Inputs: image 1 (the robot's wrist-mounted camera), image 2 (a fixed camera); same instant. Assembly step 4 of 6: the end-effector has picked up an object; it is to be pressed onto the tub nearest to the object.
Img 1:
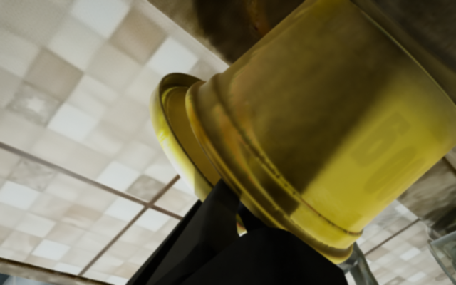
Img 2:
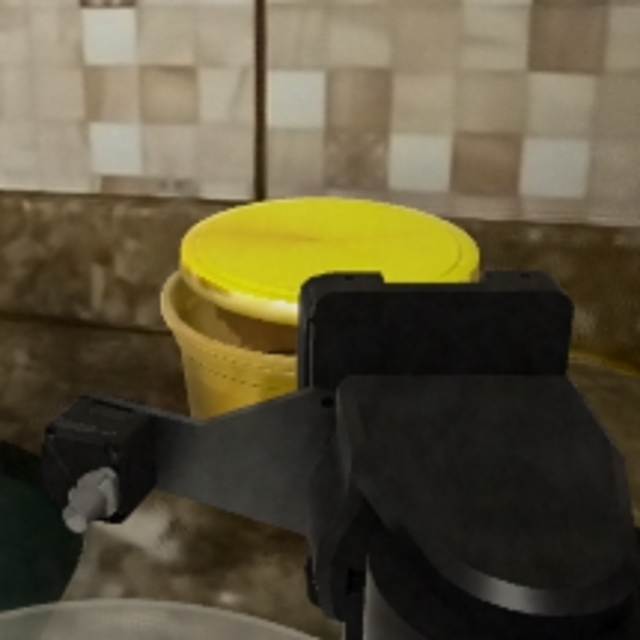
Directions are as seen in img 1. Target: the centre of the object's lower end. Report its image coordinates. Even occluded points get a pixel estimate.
[246, 149]
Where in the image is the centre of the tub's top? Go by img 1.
[270, 164]
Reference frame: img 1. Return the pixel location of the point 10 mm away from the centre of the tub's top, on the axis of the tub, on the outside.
[256, 176]
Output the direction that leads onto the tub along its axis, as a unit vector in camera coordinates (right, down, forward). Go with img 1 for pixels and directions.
[0.67, -0.65, -0.35]
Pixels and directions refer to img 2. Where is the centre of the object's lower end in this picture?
[325, 265]
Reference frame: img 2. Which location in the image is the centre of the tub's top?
[303, 292]
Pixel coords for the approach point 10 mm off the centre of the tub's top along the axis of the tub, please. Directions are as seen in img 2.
[304, 269]
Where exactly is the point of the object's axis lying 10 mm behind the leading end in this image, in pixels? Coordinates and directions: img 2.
[325, 242]
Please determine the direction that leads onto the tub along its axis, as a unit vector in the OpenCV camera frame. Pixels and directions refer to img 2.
[0.07, 0.93, 0.36]
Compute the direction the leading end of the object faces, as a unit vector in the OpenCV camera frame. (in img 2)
[0.06, 0.94, 0.35]
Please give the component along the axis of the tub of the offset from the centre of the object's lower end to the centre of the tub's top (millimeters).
6.2 mm
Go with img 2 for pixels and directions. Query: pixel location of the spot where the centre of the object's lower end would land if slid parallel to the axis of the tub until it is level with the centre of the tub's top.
[325, 279]
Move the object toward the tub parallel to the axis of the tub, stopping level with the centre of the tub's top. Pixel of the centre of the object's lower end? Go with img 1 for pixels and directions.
[254, 142]
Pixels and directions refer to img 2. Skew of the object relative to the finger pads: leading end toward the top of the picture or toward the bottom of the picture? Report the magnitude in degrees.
Unclear from this view: somewhere between 85° down and 116° down. I'd look again from closer, or from another side.
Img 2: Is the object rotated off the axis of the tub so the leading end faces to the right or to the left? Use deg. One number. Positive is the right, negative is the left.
0
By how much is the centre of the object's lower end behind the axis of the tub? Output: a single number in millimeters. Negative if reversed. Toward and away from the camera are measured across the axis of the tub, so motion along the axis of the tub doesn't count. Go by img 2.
13.6
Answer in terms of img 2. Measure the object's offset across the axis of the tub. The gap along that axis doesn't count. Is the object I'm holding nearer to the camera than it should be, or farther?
It's farther than it should be.
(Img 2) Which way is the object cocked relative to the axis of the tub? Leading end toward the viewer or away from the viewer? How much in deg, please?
toward, 1°
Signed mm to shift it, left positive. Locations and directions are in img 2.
8.3 mm
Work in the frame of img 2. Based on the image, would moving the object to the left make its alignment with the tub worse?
No
